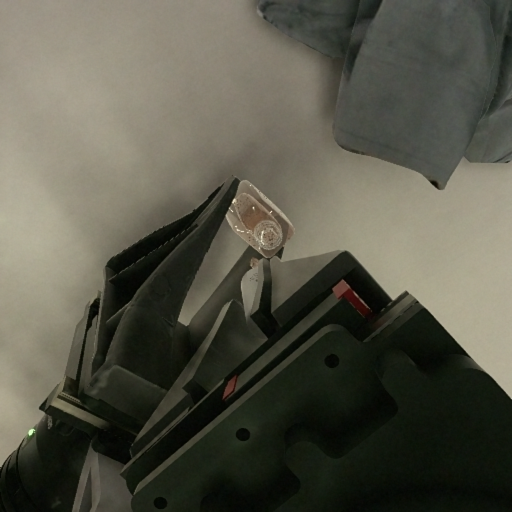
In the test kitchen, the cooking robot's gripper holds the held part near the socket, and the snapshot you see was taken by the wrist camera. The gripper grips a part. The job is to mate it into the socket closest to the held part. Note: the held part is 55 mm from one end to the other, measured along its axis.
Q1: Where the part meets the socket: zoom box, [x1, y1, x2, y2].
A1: [210, 220, 310, 320]
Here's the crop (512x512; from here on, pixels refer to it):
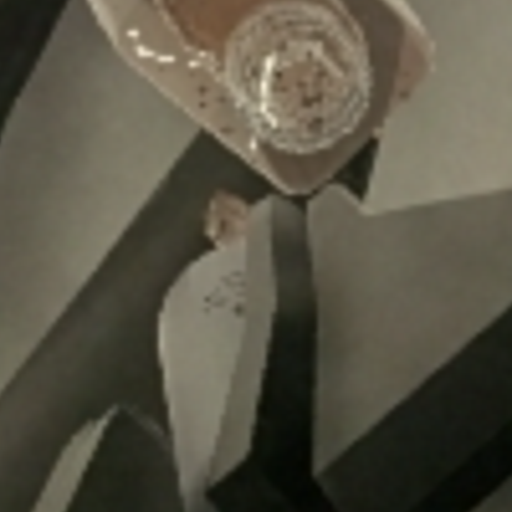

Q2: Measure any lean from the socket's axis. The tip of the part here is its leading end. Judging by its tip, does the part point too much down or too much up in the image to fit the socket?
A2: down

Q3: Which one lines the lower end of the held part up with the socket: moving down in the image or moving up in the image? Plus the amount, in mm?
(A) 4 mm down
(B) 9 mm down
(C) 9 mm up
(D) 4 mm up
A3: C

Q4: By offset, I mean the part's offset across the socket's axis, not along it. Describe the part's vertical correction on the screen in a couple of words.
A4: Move it up

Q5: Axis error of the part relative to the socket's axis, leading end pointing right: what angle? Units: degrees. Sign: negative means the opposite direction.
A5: 7
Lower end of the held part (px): (224, 207)
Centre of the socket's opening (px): (307, 94)
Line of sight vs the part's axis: 22 degrees
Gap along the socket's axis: 1 mm
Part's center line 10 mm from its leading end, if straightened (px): (251, 255)
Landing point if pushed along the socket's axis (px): (222, 202)
